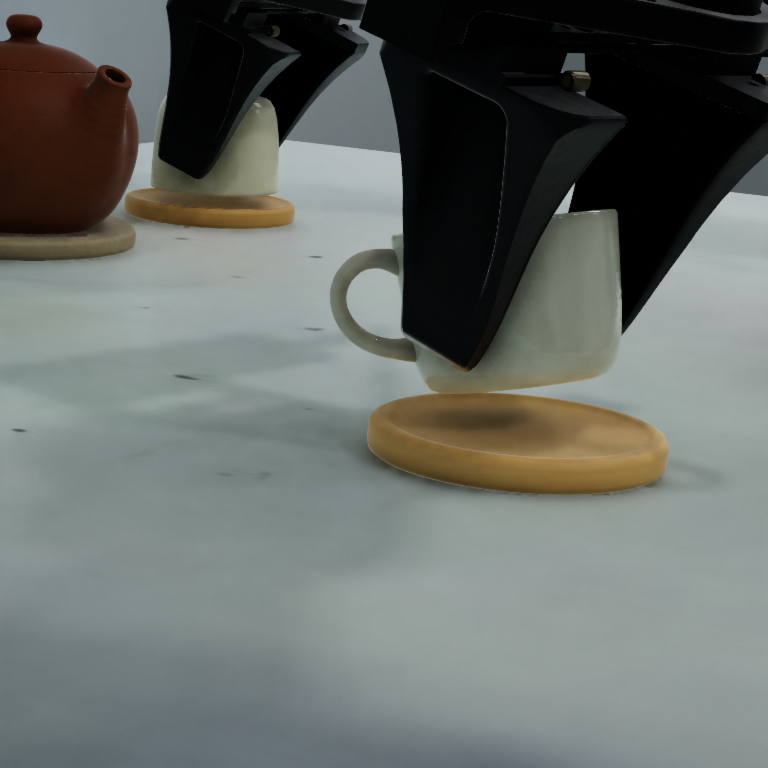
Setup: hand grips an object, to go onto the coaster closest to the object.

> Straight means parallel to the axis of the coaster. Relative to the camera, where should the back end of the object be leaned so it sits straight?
Toward the camera
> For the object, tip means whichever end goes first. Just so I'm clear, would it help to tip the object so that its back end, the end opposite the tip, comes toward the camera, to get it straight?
Yes
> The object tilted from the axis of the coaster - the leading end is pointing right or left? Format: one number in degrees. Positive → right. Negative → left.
10
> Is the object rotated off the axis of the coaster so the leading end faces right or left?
right
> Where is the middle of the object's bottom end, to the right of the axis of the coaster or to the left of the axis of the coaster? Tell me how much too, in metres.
left, 0.0004 m
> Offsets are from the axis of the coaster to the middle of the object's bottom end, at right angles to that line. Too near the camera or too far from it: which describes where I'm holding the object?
Too far from it.
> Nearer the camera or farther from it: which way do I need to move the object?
Nearer the camera.
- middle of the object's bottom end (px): (520, 384)
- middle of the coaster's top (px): (518, 428)
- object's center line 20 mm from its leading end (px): (512, 303)
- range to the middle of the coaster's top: 50.0 cm
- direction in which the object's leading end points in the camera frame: [0.10, 0.99, 0.06]
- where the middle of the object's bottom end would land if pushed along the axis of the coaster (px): (516, 425)
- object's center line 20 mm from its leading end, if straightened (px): (527, 304)
